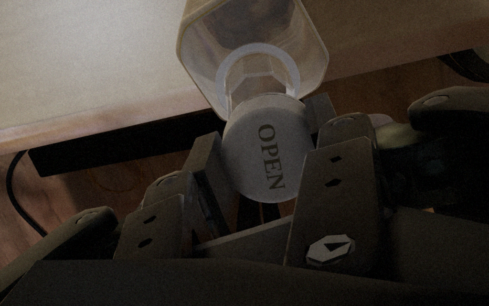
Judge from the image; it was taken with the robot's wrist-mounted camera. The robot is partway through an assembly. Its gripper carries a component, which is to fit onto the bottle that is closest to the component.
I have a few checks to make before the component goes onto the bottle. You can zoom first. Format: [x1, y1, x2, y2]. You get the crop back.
[170, 50, 350, 230]
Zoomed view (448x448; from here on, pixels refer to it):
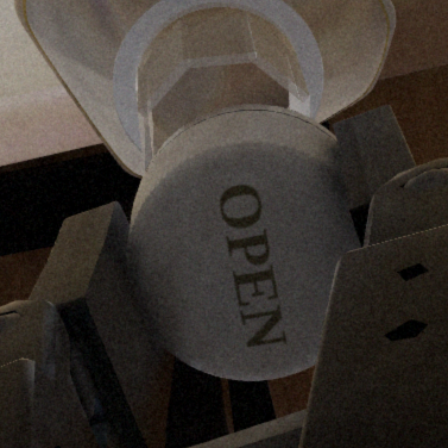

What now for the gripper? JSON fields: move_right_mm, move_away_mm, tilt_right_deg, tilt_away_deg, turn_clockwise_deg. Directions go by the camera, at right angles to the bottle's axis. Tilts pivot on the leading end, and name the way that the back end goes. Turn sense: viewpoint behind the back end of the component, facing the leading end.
{"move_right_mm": -1.7, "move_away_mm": -5.4, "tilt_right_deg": 3, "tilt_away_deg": 12, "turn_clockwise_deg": 0}

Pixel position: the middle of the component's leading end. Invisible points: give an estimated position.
(251, 219)

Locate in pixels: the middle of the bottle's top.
(225, 137)

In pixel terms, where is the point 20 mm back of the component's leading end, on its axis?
(251, 267)

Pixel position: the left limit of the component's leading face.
(135, 237)

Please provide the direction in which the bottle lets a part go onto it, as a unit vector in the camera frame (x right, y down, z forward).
[-0.03, -0.49, 0.87]

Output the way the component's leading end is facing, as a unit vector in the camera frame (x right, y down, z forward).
[0.05, -0.30, 0.95]

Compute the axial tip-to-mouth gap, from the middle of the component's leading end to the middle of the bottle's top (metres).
0.0155 m

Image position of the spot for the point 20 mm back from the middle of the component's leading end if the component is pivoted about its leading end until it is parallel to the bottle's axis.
(264, 298)

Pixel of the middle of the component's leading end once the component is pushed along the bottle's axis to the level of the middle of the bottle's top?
(242, 169)
